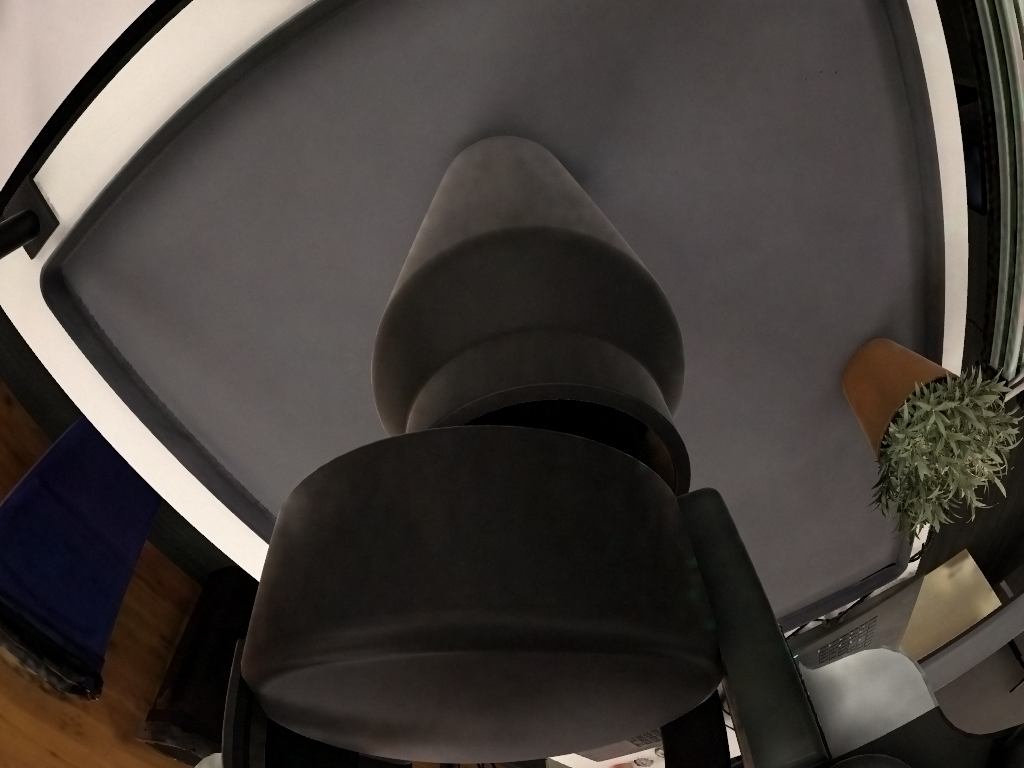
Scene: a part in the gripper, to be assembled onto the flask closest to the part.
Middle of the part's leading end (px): (481, 571)
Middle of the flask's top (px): (546, 508)
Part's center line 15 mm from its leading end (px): (485, 666)
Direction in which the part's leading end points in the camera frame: [-0.07, -0.62, 0.78]
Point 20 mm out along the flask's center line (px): (559, 606)
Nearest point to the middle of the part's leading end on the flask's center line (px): (556, 582)
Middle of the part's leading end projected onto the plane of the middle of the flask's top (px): (480, 495)
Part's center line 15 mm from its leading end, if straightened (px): (482, 662)
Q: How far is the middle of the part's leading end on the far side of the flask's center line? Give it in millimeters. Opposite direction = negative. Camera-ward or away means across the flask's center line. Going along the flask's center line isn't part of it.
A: -4
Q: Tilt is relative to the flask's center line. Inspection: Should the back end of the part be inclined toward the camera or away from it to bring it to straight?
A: The back end should be inclined 5° toward the camera.
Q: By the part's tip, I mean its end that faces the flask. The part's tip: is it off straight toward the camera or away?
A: Toward, by 5°.
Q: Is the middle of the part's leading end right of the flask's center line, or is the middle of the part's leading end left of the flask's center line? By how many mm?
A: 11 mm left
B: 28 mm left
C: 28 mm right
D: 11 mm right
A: A
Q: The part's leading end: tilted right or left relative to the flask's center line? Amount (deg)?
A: Left, 1°
